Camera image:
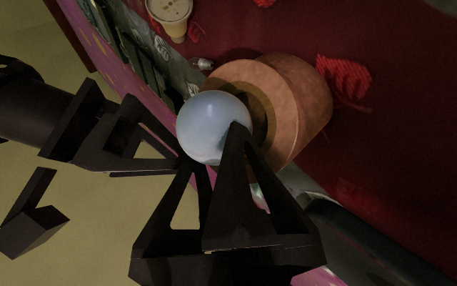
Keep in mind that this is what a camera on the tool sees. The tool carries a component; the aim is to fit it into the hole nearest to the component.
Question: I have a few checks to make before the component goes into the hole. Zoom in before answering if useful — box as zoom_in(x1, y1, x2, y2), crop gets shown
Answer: zoom_in(150, 40, 300, 190)
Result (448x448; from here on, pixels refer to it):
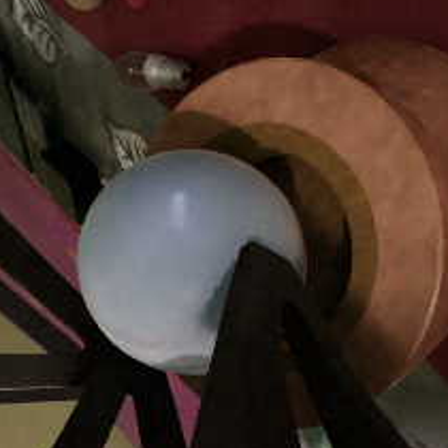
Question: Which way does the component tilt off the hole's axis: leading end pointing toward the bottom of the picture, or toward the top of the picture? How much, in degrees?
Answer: 1° up
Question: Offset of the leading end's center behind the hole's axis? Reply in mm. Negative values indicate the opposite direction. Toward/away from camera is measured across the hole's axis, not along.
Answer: 6
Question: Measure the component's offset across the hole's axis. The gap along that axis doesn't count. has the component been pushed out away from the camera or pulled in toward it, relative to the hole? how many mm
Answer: pushed out away from the camera, 6 mm
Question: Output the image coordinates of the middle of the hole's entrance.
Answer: (254, 252)
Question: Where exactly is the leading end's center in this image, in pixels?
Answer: (219, 259)
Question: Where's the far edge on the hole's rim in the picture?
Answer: (176, 260)
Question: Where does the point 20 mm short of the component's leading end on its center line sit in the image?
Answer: (173, 266)
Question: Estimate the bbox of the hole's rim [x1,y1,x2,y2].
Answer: [176, 147, 351, 352]
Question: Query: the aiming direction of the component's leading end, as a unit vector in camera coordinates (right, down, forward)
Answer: [0.58, -0.16, 0.80]
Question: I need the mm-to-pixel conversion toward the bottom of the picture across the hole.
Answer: 3.4
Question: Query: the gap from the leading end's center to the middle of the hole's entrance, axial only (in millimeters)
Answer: 10
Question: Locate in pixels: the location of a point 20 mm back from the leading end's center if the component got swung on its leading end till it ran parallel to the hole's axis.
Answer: (174, 264)
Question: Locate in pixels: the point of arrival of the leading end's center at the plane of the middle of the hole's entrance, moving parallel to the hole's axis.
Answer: (239, 257)
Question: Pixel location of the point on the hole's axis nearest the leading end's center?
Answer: (235, 254)
